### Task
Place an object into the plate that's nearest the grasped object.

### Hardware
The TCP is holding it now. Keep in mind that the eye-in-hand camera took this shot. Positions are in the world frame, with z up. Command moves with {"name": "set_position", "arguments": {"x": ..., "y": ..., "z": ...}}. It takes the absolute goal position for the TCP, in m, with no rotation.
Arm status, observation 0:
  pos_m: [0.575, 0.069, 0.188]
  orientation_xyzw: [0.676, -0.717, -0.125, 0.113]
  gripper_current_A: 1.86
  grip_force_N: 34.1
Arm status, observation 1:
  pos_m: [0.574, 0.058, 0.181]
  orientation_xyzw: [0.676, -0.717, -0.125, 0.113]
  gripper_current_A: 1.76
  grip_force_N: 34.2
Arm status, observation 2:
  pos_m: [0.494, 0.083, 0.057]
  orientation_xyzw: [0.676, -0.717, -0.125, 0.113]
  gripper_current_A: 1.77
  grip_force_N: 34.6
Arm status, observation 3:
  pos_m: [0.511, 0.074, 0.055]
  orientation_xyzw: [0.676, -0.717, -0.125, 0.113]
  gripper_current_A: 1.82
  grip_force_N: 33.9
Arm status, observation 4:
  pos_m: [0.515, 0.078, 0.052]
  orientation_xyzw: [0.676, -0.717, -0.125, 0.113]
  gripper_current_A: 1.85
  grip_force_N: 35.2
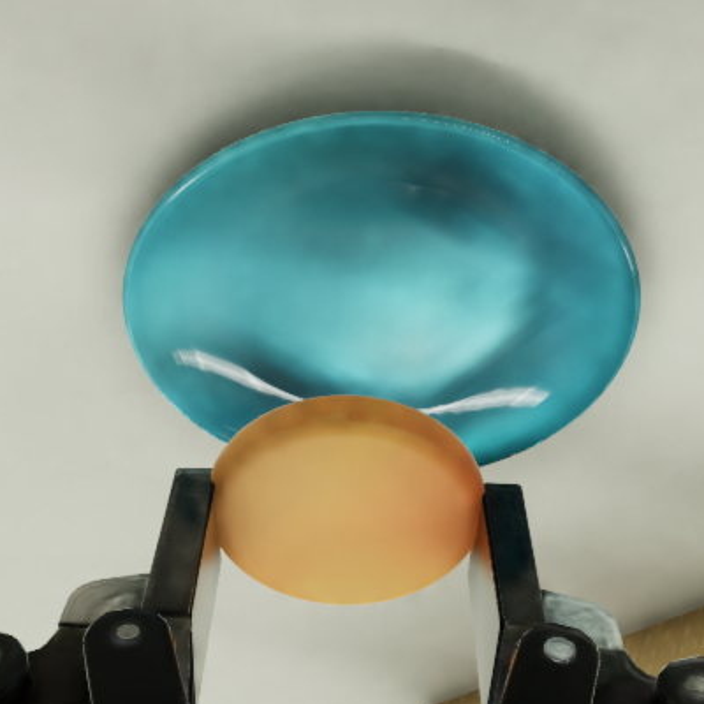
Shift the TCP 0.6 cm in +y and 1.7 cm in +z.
{"name": "set_position", "arguments": {"x": 0.515, "y": 0.084, "z": 0.069}}

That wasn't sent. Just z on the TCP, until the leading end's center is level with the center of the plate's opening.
{"name": "set_position", "arguments": {"x": 0.515, "y": 0.078, "z": 0.014}}

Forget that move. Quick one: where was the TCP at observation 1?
[0.574, 0.058, 0.181]
